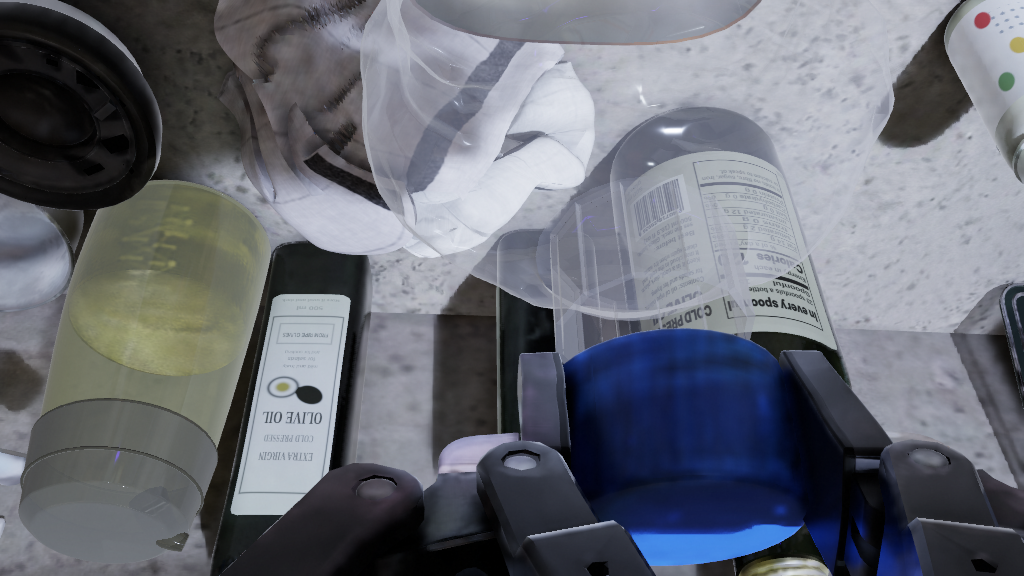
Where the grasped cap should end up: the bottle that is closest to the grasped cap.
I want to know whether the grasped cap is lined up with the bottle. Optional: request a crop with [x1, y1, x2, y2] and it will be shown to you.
[410, 216, 770, 576]
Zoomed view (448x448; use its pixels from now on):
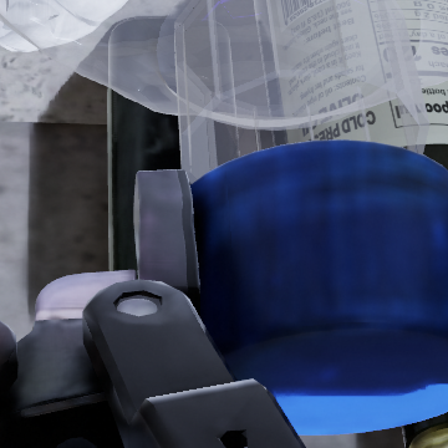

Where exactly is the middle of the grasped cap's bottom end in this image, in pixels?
(315, 211)

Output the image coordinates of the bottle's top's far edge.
(313, 219)

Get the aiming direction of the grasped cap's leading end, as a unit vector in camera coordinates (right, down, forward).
[-0.01, -0.83, 0.56]

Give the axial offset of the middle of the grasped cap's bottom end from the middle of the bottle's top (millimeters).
7.4

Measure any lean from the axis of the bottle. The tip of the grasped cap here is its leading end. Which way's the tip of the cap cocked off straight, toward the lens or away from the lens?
Toward

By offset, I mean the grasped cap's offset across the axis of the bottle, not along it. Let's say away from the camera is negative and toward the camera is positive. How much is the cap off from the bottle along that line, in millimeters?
-5.4 mm

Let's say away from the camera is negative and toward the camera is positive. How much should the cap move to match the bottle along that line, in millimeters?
+5.4 mm

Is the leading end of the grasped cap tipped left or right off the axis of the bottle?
right
